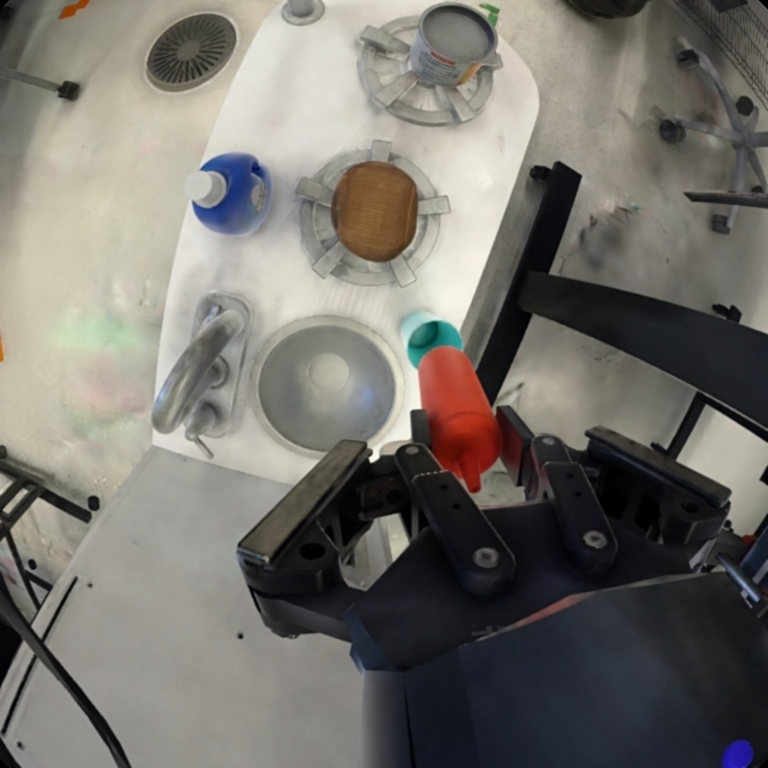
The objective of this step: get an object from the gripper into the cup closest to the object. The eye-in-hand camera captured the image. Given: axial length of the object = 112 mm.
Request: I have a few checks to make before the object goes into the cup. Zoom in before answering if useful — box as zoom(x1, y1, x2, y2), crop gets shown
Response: zoom(360, 290, 610, 540)
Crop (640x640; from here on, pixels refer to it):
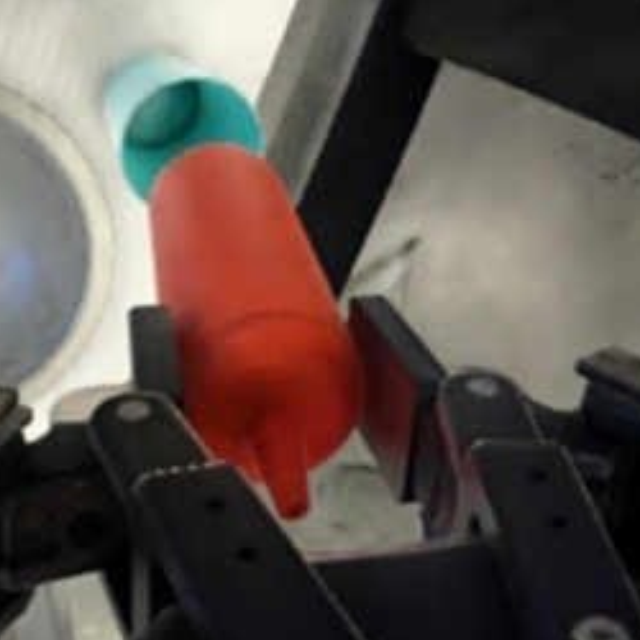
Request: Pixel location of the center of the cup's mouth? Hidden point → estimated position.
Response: (192, 148)
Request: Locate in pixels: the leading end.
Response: (216, 205)
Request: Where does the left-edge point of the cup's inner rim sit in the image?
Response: (122, 150)
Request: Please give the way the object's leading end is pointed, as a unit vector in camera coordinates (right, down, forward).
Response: [0.04, -0.43, 0.90]
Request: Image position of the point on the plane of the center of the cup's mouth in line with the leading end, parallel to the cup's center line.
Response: (155, 127)
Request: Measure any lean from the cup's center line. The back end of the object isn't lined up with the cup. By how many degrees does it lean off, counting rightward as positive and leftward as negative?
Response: -8°
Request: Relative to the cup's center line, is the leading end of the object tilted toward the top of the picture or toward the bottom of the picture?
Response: up
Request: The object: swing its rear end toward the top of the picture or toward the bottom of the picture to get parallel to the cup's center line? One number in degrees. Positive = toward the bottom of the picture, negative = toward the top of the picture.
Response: -4
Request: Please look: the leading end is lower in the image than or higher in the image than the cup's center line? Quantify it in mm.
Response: higher, 7.5 mm
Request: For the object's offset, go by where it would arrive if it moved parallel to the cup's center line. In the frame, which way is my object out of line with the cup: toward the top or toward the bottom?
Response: top
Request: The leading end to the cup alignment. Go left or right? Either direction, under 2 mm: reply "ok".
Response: right
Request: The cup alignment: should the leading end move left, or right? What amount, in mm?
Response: right, 12.7 mm
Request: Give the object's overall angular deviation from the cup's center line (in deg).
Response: 9°
